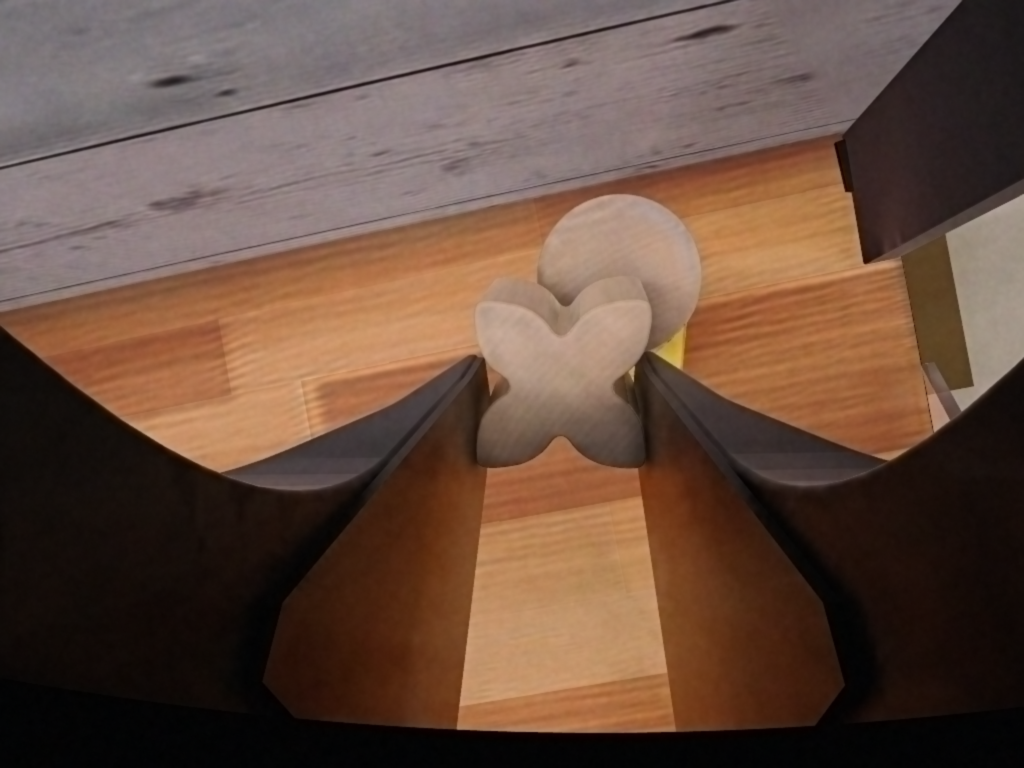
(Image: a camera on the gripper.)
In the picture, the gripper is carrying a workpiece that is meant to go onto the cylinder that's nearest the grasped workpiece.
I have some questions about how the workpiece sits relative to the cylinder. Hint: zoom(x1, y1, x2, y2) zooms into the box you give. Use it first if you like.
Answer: zoom(360, 110, 880, 630)
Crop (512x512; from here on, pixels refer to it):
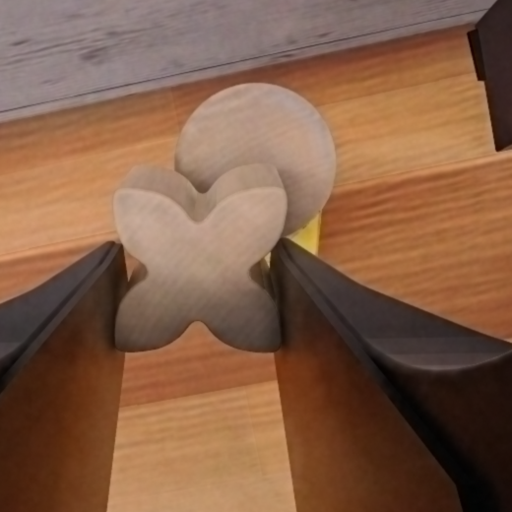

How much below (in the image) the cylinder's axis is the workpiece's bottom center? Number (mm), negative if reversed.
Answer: 12.9

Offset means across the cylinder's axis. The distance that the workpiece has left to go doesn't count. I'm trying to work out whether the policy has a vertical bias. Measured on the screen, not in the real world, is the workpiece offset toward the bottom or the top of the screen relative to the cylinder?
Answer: Bottom

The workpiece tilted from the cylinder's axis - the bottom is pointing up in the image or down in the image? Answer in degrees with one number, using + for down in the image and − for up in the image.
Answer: -16

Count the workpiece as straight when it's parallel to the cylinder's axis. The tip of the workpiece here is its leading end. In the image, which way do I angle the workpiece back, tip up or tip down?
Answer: Tip down
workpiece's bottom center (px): (202, 235)
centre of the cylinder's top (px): (254, 162)
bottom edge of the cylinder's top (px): (255, 244)
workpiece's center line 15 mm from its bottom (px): (199, 256)
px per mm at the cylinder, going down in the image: 5.8
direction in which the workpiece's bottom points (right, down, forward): [0.09, -0.25, 0.96]
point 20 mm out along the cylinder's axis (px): (257, 142)

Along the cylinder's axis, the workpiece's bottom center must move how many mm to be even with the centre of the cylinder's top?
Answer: Unclear from nearly end-on: roughly 0 to 10 mm. A look from the side would help.
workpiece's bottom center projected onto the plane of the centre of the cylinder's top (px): (203, 237)
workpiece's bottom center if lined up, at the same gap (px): (255, 157)
